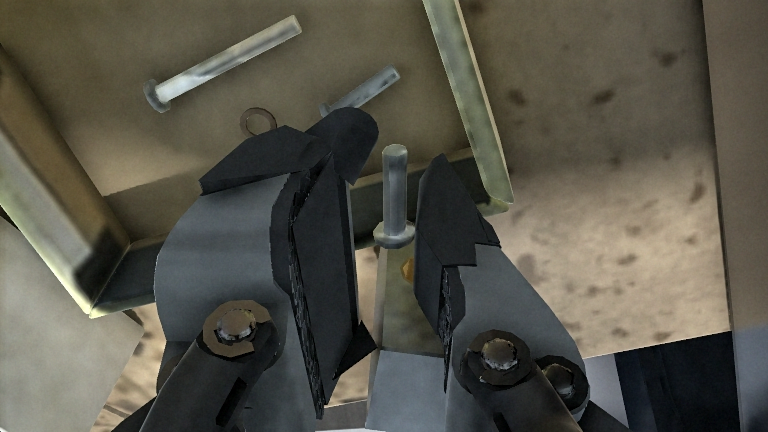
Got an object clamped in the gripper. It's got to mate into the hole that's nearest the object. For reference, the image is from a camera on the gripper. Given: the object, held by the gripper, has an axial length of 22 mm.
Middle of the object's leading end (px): (394, 236)
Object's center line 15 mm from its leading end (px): (394, 181)
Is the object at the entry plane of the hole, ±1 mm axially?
No
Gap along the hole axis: 10.6 mm
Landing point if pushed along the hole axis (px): (387, 272)
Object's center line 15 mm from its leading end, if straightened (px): (405, 178)
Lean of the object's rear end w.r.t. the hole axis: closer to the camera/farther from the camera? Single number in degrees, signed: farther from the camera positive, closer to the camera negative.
-7
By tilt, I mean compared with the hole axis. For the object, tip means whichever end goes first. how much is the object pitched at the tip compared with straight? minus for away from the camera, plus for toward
-7°
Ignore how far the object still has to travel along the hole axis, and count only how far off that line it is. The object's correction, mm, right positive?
9.3 mm
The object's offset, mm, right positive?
-9.3 mm
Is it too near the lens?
Yes
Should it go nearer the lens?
No
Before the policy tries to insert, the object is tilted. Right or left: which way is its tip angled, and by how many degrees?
Right, 8 degrees
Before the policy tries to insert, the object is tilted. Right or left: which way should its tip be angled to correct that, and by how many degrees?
Left, 8 degrees
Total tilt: 10°
